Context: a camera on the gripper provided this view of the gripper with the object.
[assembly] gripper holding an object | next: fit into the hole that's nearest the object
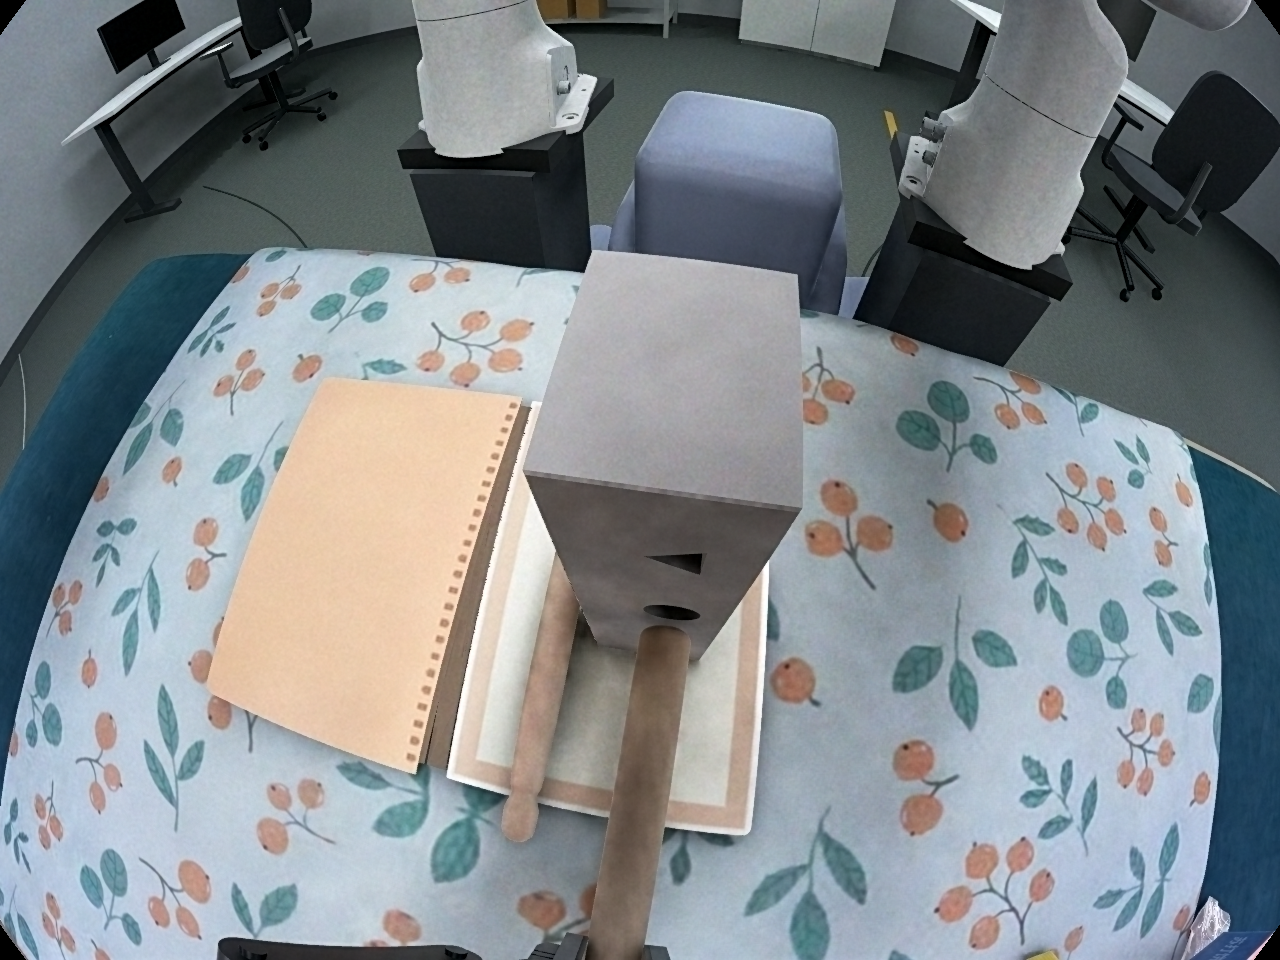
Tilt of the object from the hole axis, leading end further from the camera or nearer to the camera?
further

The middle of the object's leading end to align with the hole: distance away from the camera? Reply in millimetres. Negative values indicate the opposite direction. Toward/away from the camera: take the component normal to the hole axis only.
-10.2

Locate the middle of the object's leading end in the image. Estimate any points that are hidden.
[666, 627]

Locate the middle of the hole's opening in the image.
[671, 612]

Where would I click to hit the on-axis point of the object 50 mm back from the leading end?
[643, 781]

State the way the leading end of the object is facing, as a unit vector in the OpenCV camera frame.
[0.15, -0.84, 0.53]

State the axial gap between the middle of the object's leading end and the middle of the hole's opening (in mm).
2.6 mm

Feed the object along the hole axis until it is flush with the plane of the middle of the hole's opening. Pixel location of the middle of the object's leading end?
[667, 619]
